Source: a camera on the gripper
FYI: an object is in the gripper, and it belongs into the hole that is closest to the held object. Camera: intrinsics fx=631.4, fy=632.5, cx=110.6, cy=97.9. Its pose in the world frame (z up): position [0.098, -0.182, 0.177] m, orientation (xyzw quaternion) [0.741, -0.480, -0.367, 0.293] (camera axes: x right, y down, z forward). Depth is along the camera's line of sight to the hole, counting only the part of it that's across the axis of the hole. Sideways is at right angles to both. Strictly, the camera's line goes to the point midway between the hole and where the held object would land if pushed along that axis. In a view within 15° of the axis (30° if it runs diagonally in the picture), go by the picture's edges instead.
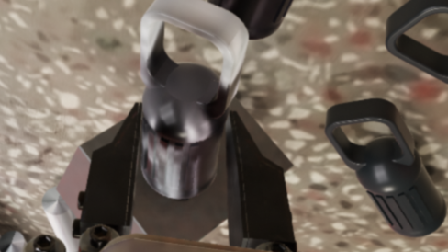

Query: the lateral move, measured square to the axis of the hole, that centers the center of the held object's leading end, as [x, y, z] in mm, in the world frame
[0.0, -2.6, -7.9]
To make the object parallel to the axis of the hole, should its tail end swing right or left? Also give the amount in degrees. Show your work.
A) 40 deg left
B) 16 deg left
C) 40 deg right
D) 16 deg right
Leading end at (178, 165)
50 mm back along its center line: (188, 84)
If it were straight, that would be at (238, 97)
The difference has a component of 46.0 px left
At about 3.36 px/mm, that's 46.0 / 3.36 = 13.7 mm
Its tail end leans asin(13.7 / 50) = 16° that way, so its leading end points right
=> D
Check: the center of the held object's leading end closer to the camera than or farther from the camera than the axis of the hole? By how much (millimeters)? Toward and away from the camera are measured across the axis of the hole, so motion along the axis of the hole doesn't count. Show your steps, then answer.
Leading end at (178, 165), hole at (176, 165)
Gap along the axis ≈ 13.6 mm
Pushed straight in, it lands at (165, 180)
Its miss has a component of 18.2 px closer to the camera
Scale that way ≈ 2.2 px/mm
Offset = 18.2 / 2.2 = 8.3 mm
=> 8.3 mm closer
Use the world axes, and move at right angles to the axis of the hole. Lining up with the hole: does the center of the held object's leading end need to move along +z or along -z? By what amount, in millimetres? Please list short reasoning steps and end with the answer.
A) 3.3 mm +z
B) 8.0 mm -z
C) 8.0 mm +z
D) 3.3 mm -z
Move right ≈ -0.8 mm, along [0.00, -0.92, 0.40]
Move farther from the camera ≈ 8.3 mm, along [0.00, -0.40, -0.92]
z: -0.8 × 0.4 + 8.3 × -0.92 = -8.0 mm
=> B
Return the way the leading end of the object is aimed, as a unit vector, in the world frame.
[-0.95, -0.30, -0.01]
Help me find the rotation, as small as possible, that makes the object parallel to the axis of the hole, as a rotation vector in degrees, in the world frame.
[0, 1, -18]
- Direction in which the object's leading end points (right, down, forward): [0.03, 0.58, 0.82]
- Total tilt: 18 deg
